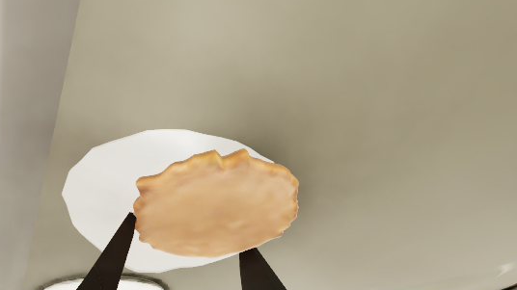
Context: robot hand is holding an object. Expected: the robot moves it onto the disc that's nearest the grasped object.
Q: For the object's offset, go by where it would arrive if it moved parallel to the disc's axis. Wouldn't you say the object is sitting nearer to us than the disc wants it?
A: Yes
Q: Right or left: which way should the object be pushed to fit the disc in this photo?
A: It should be pushed to the left.
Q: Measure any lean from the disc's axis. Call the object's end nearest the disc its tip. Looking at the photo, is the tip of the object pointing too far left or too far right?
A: It's pointing too far right.
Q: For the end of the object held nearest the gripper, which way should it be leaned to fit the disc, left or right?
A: right
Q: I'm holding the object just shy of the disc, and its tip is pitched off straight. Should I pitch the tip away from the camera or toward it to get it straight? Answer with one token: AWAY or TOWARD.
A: AWAY
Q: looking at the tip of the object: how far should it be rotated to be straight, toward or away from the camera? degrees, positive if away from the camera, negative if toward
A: +4°
